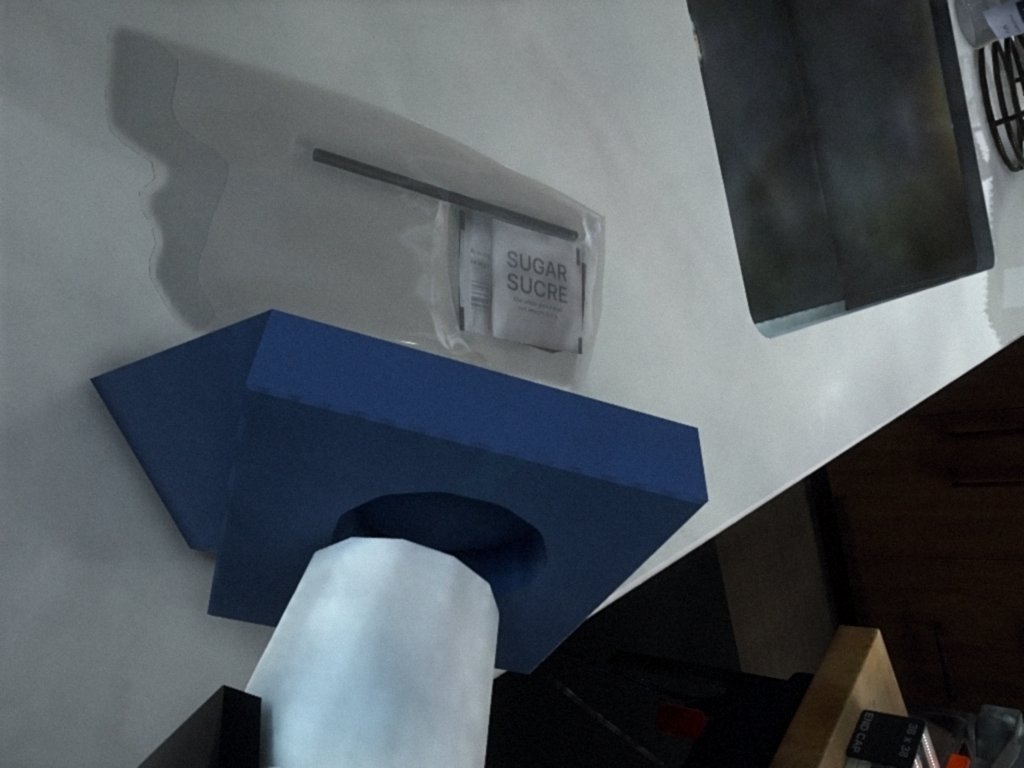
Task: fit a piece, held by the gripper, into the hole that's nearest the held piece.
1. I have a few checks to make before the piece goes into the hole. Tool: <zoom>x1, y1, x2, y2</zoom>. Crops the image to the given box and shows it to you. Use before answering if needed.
<zoom>290, 248, 810, 768</zoom>
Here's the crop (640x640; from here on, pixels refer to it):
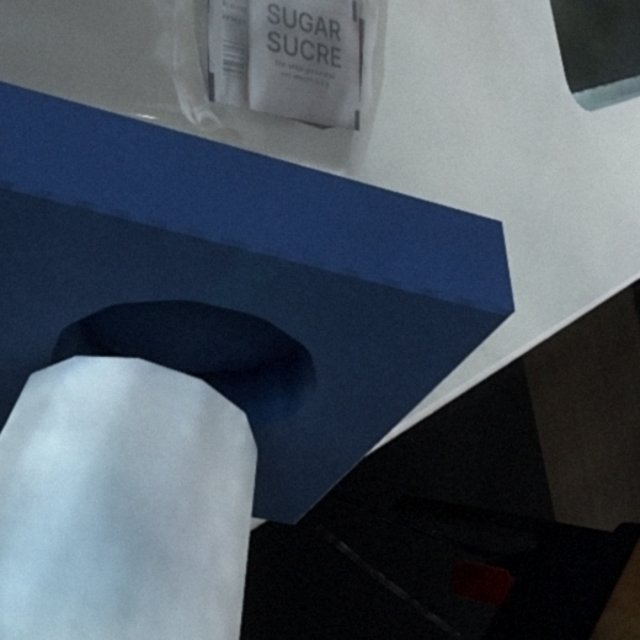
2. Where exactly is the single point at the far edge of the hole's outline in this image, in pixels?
(174, 434)
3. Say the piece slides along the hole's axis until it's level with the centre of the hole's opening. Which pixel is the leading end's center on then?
(142, 403)
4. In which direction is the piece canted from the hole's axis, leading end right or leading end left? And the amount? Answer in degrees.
Right, 7 degrees
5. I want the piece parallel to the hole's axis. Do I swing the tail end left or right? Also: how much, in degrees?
Right, 7 degrees
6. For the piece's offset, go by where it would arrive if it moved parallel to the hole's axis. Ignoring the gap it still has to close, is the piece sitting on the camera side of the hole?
No
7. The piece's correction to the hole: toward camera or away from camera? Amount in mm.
Toward camera, 10.6 mm.
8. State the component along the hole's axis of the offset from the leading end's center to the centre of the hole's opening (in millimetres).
3.0 mm
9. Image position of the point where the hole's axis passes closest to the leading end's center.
(182, 392)
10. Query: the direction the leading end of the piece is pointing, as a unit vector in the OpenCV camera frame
[0.15, -0.70, 0.70]
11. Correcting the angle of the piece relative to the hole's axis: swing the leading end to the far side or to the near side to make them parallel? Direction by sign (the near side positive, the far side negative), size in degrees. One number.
2
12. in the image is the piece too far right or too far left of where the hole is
too far left
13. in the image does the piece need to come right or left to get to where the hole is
right
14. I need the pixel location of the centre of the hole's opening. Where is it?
(184, 374)
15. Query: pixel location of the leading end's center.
(139, 421)
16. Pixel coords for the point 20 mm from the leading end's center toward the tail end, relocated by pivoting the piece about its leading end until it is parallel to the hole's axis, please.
(120, 552)
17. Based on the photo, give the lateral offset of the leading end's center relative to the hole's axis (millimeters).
12.1 mm
